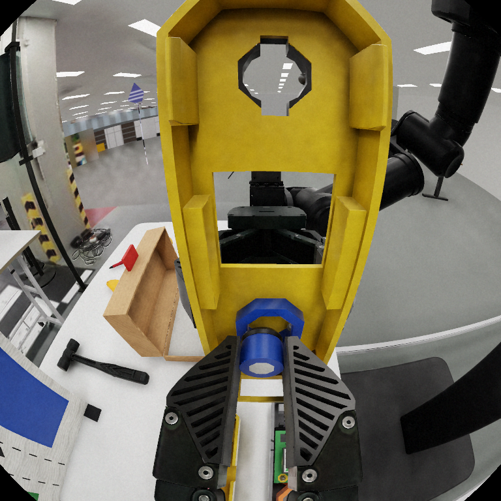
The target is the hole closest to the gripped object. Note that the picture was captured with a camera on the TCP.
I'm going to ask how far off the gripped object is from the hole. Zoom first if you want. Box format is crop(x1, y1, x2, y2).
crop(220, 290, 320, 390)
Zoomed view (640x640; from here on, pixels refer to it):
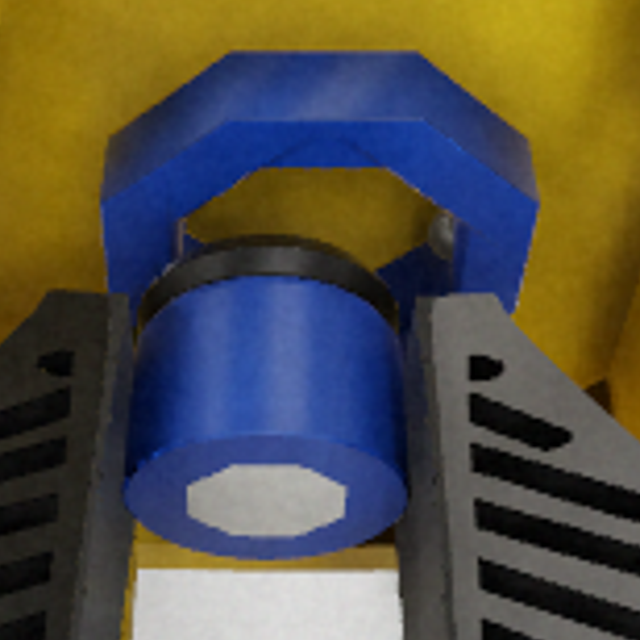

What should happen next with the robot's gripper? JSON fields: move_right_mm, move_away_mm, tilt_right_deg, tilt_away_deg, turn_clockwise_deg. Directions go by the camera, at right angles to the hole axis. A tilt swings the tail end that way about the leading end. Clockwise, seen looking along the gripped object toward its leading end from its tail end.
{"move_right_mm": 4.1, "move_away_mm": -2.2, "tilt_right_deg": 0, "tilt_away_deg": -2, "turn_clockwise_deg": 0}
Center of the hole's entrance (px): [316, 267]
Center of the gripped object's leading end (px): [268, 301]
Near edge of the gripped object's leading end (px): [265, 225]
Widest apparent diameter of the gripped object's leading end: 246 px
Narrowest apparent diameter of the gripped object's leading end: 140 px
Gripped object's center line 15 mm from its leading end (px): [266, 453]
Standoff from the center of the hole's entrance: 1.9 mm
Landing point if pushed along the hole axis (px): [268, 283]
